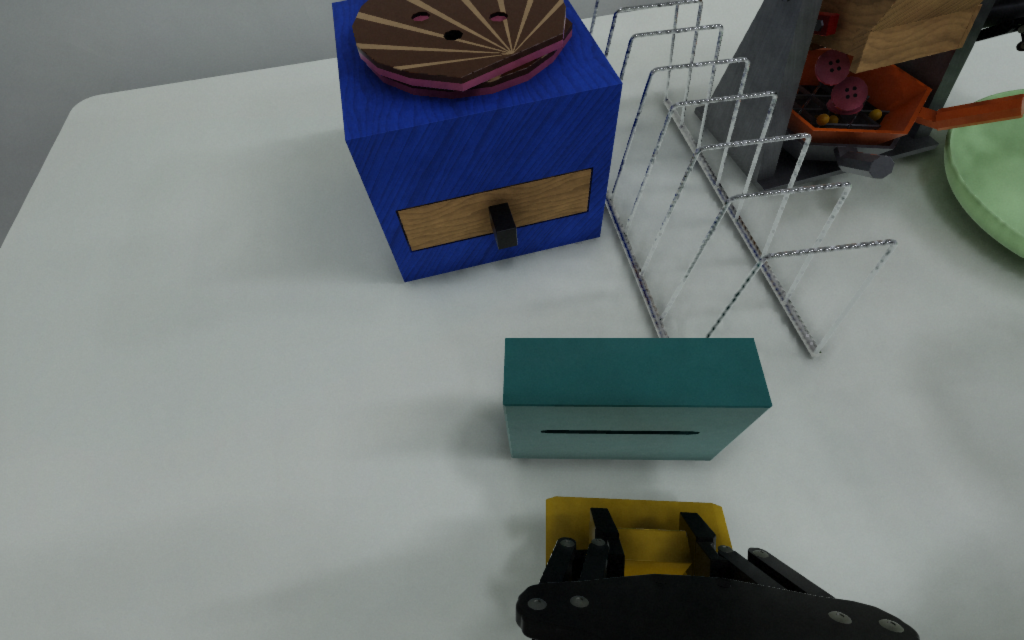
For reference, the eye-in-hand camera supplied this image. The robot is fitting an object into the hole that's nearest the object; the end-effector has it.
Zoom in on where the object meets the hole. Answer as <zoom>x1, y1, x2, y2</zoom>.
<zoom>490, 330, 780, 620</zoom>
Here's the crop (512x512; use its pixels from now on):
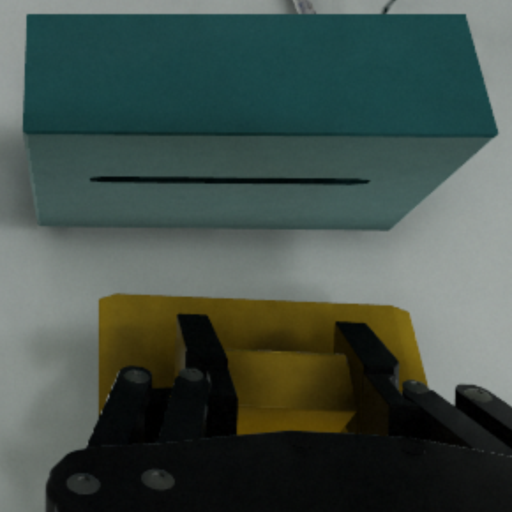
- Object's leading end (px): (251, 302)
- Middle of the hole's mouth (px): (228, 180)
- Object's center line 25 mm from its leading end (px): (266, 418)
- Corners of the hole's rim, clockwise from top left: (89, 176), (372, 178), (366, 184), (89, 182)
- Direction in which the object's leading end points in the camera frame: [0.05, -0.72, 0.69]
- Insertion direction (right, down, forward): [0.02, -0.85, 0.53]
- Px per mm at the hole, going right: 3.9
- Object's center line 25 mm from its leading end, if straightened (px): (264, 423)
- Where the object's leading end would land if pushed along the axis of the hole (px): (238, 171)

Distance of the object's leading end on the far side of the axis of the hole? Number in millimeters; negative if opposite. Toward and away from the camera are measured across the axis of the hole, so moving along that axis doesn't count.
-6

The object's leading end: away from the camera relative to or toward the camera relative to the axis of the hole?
Toward

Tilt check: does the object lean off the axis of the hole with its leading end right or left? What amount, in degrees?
Left, 1 degree

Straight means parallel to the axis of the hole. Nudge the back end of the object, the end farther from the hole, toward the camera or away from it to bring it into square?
Away from it

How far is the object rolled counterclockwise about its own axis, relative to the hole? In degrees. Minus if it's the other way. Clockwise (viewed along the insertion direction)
-1
